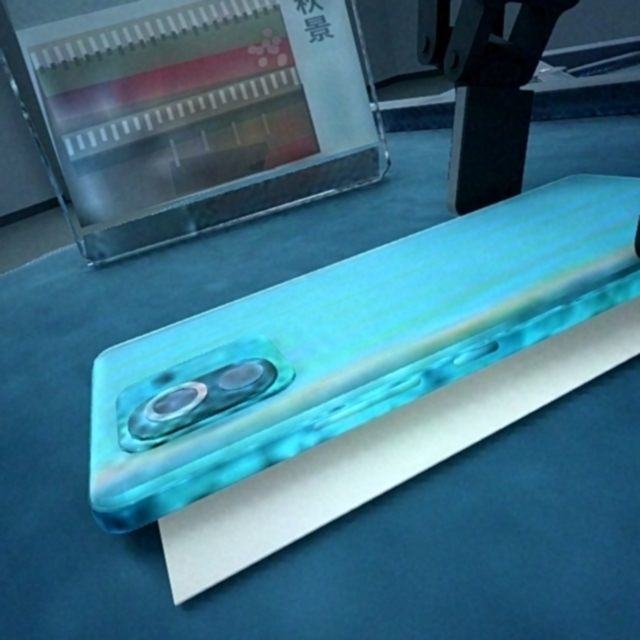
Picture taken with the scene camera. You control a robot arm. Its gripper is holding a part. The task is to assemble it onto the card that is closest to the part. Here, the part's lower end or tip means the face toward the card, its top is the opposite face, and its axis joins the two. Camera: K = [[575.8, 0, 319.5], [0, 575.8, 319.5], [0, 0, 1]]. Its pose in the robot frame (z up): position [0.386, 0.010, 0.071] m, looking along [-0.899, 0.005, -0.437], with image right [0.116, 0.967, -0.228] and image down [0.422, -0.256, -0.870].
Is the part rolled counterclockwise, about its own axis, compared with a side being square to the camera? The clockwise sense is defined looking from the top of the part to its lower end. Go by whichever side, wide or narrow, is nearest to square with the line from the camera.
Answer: Yes

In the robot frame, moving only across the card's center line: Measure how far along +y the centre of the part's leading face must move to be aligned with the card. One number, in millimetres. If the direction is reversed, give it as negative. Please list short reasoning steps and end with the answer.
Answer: Move right ≈ -0.5 mm, along [0.19, 0.98, 0.00]
Move to the far side ≈ 0.5 mm, along [-0.98, 0.19, 0.00]
y: -0.5 × 0.98 + 0.5 × 0.19 = -0.4 mm
Answer: -0.4

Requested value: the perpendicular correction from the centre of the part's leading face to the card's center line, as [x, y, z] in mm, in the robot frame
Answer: [-0.6, -0.4, 0.0]

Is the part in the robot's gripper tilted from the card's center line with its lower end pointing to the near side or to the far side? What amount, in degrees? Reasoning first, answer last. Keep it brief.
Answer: Lower end at (416, 307)
10 mm back along its center line: (408, 270)
If it were straight, that would be at (410, 270)
The difference has a component of 0.7 px to the far side
At about 1.64 px/mm, that's 0.7 / 1.64 = 0.4 mm
Its top leans asin(0.4 / 10) = 2° that way, so its lower end points to the near side
Answer: 2° to the near side

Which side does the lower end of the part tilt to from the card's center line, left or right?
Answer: Right

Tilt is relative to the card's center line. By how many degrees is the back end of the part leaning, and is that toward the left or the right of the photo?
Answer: 2°, toward the left.

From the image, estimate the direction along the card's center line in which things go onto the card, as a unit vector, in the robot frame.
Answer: [0.00, 0.00, -1.00]

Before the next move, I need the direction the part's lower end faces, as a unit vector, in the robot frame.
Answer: [0.05, 0.03, -1.00]
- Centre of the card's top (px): (417, 321)
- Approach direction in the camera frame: [0.23, 0.87, 0.44]
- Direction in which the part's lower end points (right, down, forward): [0.27, 0.88, 0.39]
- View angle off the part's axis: 66°
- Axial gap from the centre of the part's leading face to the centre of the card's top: 4.2 mm
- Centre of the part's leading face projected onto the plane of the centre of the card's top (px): (419, 321)
